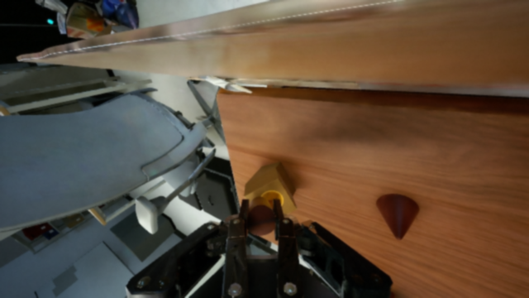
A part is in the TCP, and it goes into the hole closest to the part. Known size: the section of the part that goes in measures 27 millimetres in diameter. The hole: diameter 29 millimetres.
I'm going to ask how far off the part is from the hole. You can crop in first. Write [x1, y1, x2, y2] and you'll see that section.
[180, 148, 330, 298]
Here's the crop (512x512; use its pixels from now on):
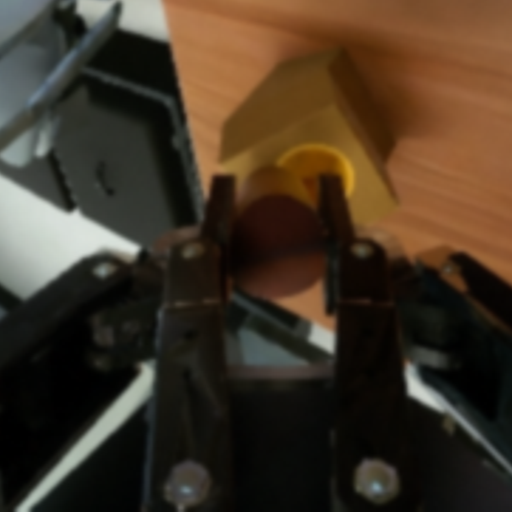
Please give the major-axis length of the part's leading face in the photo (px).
74 px
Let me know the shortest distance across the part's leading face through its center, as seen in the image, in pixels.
71 px
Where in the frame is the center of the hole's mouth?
(312, 180)
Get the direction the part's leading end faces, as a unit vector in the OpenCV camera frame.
[-0.05, 0.15, 0.99]
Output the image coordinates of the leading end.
(272, 201)
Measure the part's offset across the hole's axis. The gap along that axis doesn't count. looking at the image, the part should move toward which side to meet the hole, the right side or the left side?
the right side
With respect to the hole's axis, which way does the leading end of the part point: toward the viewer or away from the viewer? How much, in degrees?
Away, 27 degrees
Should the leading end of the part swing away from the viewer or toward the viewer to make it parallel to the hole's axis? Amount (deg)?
Toward, 27 degrees
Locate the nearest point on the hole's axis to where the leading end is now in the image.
(313, 192)
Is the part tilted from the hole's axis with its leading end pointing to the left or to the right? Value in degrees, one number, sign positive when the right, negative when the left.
-3
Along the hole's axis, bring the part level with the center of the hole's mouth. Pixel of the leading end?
(271, 190)
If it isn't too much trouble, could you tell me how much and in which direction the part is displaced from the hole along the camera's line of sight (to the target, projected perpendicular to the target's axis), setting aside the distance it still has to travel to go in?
2.5 mm away from the camera
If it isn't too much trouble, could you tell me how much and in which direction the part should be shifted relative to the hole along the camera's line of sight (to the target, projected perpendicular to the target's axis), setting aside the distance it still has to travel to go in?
2.5 mm toward the camera
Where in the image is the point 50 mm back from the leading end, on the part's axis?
(276, 233)
